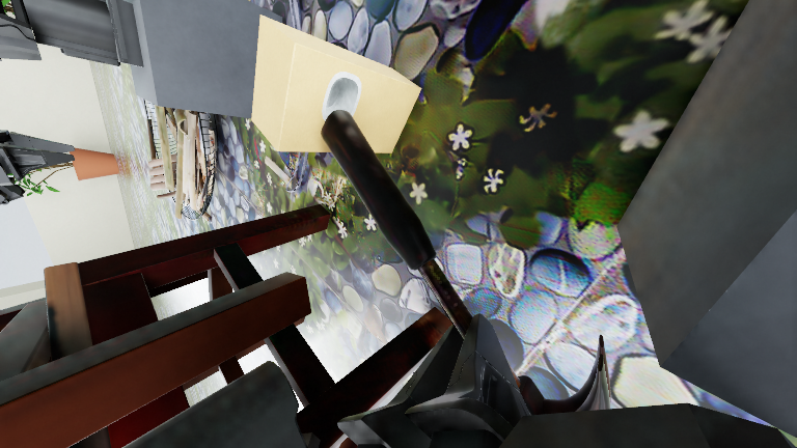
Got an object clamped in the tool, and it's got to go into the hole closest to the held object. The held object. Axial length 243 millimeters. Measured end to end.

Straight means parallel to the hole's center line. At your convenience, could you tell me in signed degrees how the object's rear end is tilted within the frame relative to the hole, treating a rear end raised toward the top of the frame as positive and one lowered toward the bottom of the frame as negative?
-12°
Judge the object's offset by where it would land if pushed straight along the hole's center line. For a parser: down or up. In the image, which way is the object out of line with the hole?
down
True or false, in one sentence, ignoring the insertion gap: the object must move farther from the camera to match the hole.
False, it must not move farther from the camera.
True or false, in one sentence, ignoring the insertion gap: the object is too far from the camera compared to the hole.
True, it is too far from the camera.
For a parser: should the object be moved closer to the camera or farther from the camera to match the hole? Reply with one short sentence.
It should be moved closer to the camera.
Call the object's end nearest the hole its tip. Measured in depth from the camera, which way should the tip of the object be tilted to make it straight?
Away from the camera
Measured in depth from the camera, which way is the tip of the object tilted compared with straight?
Toward the camera
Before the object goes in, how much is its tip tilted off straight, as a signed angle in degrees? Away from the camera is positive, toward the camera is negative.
-3°
